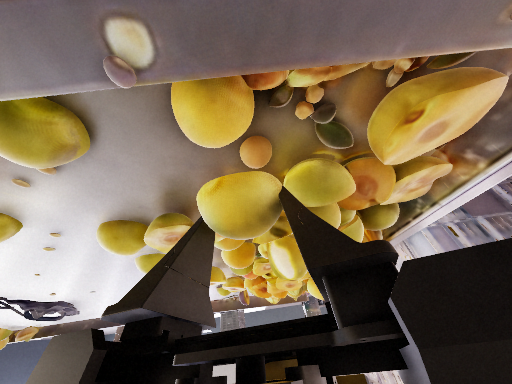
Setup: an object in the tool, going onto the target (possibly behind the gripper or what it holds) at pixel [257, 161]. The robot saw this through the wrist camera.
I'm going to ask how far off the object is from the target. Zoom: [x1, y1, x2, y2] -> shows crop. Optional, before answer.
[160, 130, 310, 280]
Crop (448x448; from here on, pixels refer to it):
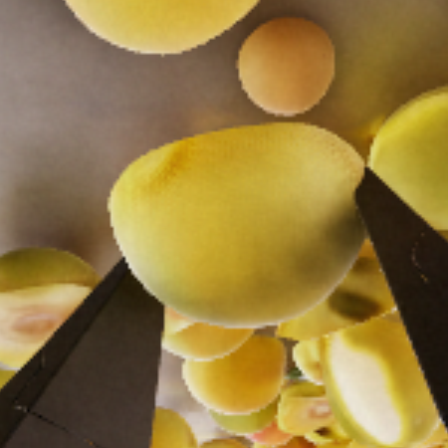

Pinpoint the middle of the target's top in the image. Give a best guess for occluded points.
[292, 94]

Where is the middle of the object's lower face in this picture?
[242, 202]

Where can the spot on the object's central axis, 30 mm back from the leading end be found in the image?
[254, 312]

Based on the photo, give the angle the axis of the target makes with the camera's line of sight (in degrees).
44.1°

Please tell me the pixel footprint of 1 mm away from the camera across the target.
2.5

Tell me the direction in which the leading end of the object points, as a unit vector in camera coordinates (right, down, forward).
[-0.14, -0.79, 0.60]

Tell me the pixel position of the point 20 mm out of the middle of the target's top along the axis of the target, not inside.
[302, 144]

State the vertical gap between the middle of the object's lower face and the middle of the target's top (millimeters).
37.4 mm

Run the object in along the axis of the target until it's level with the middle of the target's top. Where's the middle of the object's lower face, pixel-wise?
[232, 99]

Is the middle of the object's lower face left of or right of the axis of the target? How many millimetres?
Left, 17.8 mm

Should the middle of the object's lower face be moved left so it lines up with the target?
No

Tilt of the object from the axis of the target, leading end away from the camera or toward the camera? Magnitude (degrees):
Away, 0.2°

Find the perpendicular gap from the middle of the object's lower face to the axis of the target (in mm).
17.9 mm
